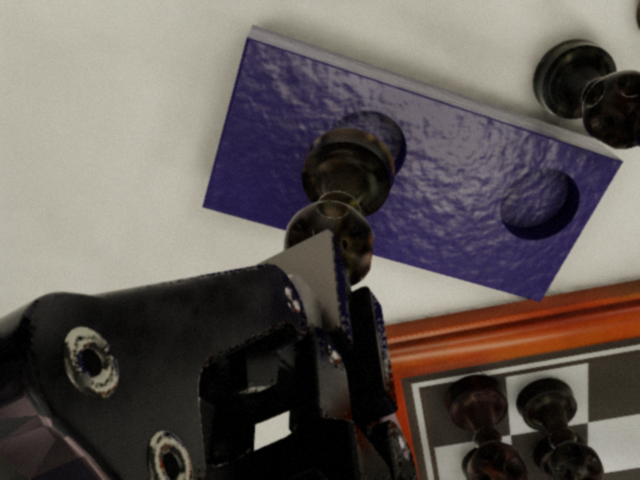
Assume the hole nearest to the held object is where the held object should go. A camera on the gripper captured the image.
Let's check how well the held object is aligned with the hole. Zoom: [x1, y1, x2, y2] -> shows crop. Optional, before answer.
[220, 30, 470, 280]
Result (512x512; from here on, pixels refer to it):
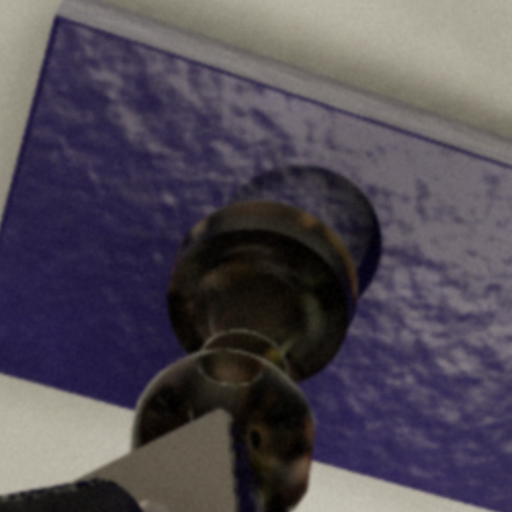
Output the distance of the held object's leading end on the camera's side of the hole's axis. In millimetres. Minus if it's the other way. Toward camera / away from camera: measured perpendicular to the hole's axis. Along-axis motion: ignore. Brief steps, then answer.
Leading end at [265, 283], hole at [296, 248]
Gap along the axis ≈ 28.7 mm
Pushed straight in, it lands at [255, 225]
Its miss has a component of 31.6 px toward the camera
Scale that way ≈ 5.21 px/mm
Offset = 31.6 / 5.21 = 6.1 mm
=> +6.1
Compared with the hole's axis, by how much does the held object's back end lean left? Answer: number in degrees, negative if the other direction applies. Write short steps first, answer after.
Leading end at [265, 283]
30 mm back along its center line: [234, 383]
If it were straight, that would be at [279, 361]
The difference has a component of 48.6 px left
At about 7.09 px/mm, that's 48.6 / 7.09 = 6.9 mm
Its back end leans asin(6.9 / 30) = 13° that way, so its leading end points right
=> +13
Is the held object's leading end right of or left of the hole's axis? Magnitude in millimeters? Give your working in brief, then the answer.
Leading end at [265, 283], hole at [296, 248]
Gap along the axis ≈ 28.7 mm
Pushed straight in, it lands at [255, 225]
Its miss has a component of 35.5 px left
Scale that way ≈ 5.5 px/mm
Offset = 35.5 / 5.5 = 6.5 mm
=> left, 6.5 mm
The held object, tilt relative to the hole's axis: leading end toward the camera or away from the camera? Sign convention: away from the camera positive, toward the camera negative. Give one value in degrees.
-4
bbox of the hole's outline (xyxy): [212, 165, 381, 326]
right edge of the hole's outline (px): [380, 229]
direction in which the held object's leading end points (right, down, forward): [0.18, -0.57, 0.80]
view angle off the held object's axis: 29°
